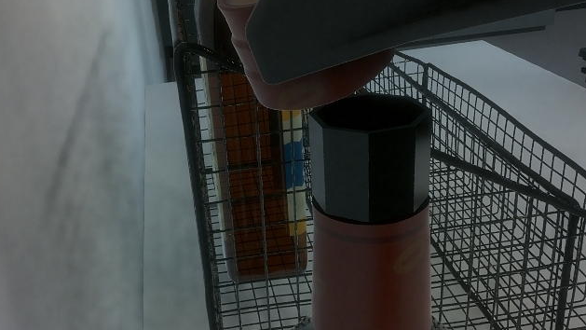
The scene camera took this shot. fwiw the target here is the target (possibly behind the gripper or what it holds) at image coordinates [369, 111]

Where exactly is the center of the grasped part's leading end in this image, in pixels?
[326, 75]
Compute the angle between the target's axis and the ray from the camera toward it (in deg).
71
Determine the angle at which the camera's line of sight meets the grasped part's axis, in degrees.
65
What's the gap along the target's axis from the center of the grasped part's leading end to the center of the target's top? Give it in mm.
8.0 mm
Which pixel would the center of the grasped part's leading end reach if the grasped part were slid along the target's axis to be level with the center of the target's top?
[327, 109]
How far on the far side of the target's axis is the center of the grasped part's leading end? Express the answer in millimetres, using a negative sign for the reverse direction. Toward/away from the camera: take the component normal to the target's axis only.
+2.2
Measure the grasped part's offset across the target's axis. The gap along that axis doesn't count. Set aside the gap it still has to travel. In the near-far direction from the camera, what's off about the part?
It's too far from the camera.
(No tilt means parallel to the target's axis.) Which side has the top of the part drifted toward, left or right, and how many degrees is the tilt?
Left, 16°
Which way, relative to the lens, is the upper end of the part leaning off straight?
Toward the lens
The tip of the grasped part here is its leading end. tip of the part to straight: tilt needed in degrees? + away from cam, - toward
-10°
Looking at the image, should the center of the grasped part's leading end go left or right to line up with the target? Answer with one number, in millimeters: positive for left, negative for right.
-9.2
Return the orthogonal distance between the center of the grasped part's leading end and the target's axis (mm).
9.4
